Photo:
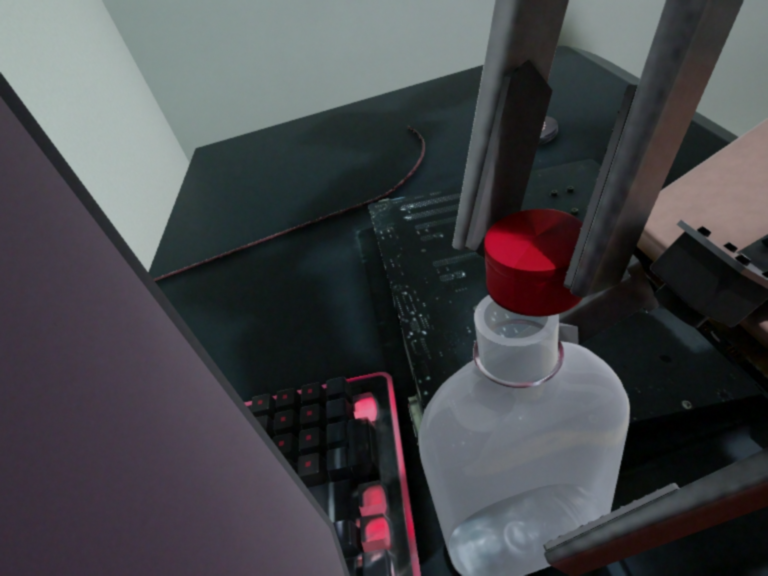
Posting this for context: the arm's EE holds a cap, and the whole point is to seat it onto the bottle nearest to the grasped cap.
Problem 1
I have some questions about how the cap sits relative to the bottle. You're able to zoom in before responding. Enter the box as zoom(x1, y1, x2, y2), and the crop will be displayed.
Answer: zoom(410, 180, 600, 370)
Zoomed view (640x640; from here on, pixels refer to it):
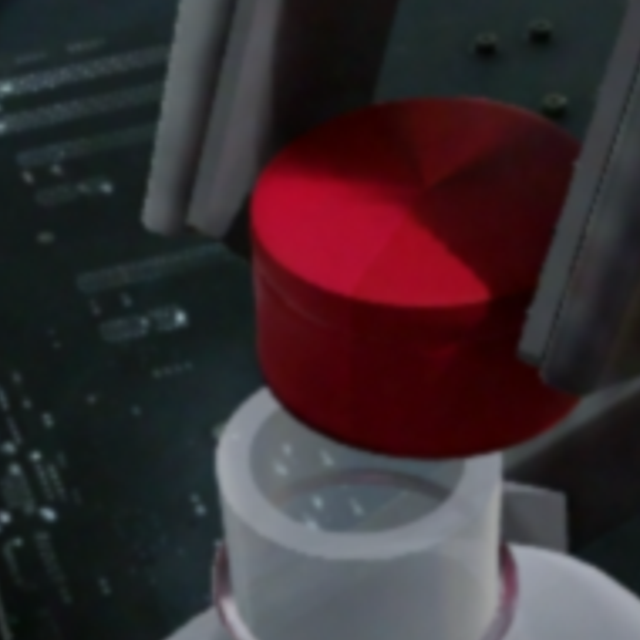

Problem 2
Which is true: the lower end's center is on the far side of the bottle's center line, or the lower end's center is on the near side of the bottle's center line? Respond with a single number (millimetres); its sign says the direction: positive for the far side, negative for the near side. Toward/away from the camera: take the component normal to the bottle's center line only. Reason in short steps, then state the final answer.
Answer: Lower end at (423, 341), bottle at (355, 454)
Gap along the axis ≈ 3.3 mm
Pushed straight on, it lands at (423, 367)
Its miss has a component of 85.8 px to the far side
Scale that way ≈ 7.53 px/mm
Offset = 85.8 / 7.53 = 11.4 mm
=> 11.4

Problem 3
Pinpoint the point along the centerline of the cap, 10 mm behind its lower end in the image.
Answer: (424, 259)

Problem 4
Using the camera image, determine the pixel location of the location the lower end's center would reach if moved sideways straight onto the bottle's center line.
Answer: (353, 429)

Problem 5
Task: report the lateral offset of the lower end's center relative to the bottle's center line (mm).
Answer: 13.1 mm
